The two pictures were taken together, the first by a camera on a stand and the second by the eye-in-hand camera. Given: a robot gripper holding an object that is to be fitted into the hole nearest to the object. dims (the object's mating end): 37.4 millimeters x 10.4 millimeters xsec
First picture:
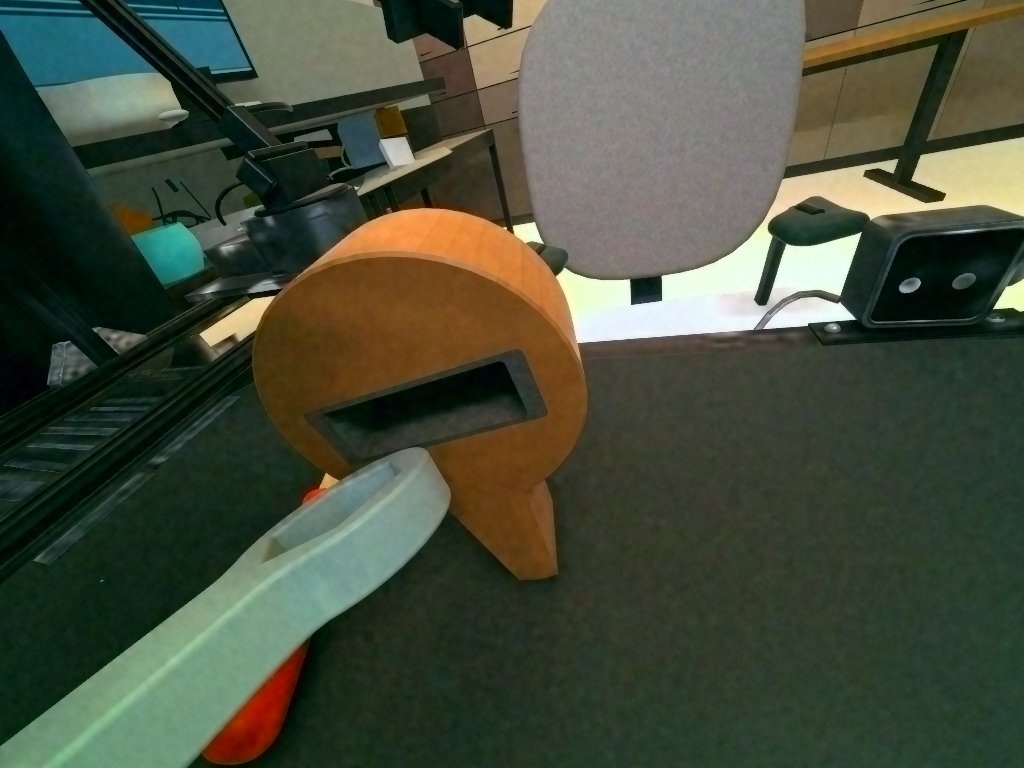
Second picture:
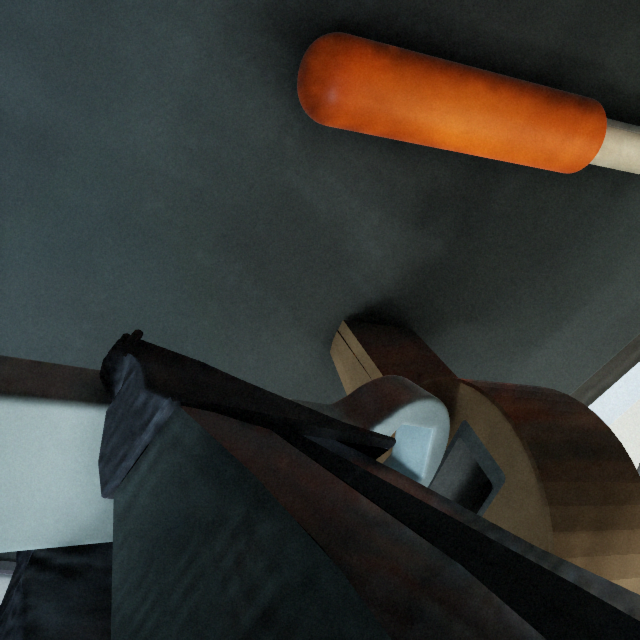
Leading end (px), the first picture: x=414, y=467
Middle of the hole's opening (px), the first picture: x=424, y=415
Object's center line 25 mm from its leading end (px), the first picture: x=322, y=549
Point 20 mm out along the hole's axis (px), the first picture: x=400, y=494
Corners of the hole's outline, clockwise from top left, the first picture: x=321, y=414, x=503, y=359, x=529, y=415, x=361, y=458
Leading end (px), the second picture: x=418, y=463
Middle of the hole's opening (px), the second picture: x=436, y=525
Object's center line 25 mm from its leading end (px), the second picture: x=360, y=462
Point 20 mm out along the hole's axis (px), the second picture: x=361, y=527
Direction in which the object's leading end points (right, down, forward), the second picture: [0.62, 0.20, 0.76]
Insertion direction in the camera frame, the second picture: [0.90, 0.12, 0.41]
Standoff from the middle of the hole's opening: 3.1 mm
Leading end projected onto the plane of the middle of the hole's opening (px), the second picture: x=429, y=463
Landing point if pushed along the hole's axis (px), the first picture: x=417, y=457
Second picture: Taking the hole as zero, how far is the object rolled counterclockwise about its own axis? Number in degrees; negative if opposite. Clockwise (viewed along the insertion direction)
12.6
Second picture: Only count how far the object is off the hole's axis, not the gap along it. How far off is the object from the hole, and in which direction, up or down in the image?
14.1 mm up
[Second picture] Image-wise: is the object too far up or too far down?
Too far up
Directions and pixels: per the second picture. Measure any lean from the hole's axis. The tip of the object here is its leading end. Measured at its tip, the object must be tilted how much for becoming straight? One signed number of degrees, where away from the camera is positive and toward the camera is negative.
-26.7°
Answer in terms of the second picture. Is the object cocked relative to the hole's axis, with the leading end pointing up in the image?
Yes
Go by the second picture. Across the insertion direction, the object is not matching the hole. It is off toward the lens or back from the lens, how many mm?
Back from the lens, 1.5 mm.
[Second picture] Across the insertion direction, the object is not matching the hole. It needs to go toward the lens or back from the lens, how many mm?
Toward the lens, 1.5 mm.
